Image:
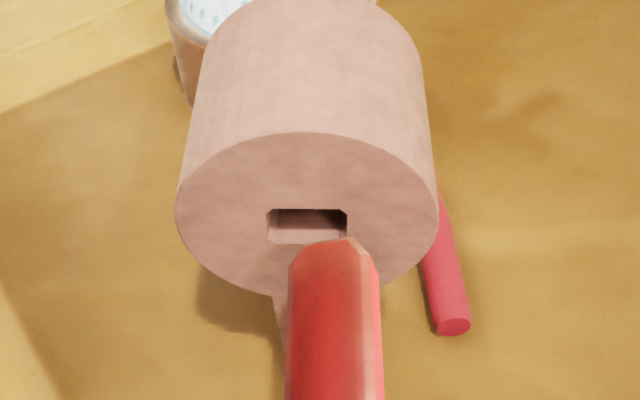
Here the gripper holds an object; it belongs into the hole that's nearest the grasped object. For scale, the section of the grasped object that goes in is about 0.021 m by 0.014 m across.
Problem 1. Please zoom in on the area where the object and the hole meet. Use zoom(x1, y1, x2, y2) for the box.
zoom(140, 90, 450, 400)
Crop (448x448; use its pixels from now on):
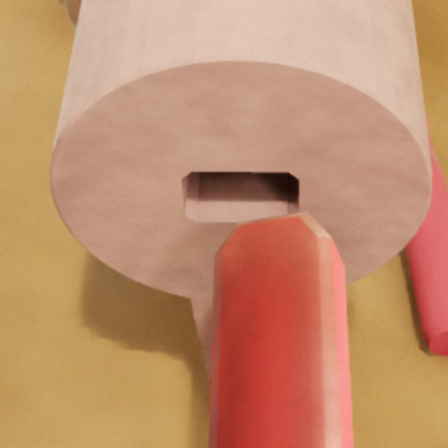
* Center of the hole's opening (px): [240, 197]
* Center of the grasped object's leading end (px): [279, 231]
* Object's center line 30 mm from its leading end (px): [280, 390]
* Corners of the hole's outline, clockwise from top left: [180, 171], [299, 172], [298, 222], [185, 222]
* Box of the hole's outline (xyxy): [180, 171, 299, 222]
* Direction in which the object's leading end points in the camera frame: [0.01, -0.81, 0.59]
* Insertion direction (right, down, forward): [0.02, -0.75, 0.67]
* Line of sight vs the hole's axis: 50 deg
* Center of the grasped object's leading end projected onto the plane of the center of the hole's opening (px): [280, 179]
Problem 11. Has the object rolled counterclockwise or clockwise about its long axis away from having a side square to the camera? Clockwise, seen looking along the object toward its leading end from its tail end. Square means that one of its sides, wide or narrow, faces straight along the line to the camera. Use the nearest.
Counterclockwise
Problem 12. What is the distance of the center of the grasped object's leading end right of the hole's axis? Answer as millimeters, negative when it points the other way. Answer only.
7.2
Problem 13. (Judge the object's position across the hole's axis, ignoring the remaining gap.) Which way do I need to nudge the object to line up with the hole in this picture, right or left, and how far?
Left, 7.2 mm
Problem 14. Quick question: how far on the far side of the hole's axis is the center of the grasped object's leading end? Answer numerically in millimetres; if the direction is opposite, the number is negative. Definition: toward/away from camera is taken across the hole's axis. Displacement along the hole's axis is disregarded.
-5.4
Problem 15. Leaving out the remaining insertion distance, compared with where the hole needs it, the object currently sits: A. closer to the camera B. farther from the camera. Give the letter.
A
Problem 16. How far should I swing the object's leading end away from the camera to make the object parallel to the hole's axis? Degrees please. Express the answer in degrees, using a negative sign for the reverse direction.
6
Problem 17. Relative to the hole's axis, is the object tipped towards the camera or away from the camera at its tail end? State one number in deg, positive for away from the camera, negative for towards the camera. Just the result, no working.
6
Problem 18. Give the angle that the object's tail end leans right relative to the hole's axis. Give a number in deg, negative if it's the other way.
0
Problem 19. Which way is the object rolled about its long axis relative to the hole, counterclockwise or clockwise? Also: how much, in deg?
Counterclockwise, 15 deg
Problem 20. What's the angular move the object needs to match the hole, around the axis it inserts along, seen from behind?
15 degrees clockwise
